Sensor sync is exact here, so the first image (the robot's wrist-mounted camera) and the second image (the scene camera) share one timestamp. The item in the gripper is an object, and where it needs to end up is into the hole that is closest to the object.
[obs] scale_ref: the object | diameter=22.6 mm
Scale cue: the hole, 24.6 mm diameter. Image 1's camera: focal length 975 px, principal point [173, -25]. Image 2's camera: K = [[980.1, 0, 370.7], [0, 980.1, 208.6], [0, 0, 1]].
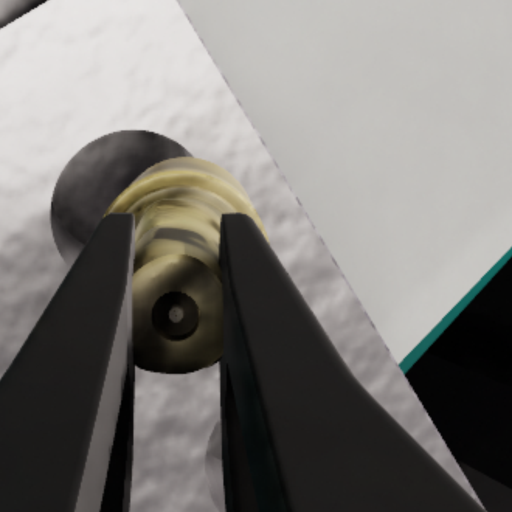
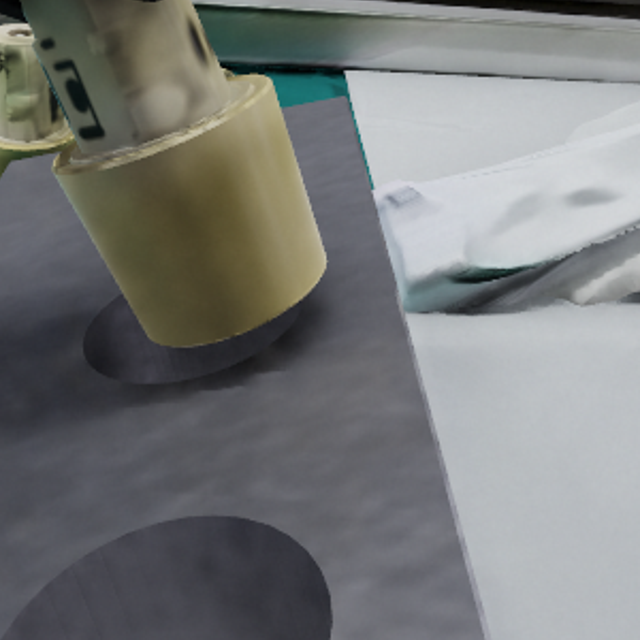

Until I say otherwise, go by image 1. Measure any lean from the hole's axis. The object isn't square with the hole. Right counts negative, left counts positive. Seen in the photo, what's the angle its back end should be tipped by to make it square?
-10°
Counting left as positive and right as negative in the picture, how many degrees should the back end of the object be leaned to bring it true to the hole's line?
-10°
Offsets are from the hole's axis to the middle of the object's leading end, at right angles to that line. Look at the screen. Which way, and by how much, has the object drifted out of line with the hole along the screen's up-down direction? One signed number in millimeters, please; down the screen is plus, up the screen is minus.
+1.2 mm
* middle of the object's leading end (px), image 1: [187, 226]
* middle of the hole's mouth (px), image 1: [133, 213]
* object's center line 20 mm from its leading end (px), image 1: [181, 263]
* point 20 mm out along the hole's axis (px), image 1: [147, 247]
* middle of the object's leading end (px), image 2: [237, 294]
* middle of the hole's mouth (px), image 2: [194, 314]
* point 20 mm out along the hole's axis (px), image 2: [145, 145]
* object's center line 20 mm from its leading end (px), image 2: [159, 114]
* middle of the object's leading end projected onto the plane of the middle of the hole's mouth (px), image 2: [246, 327]
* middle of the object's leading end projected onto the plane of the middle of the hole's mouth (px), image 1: [183, 219]
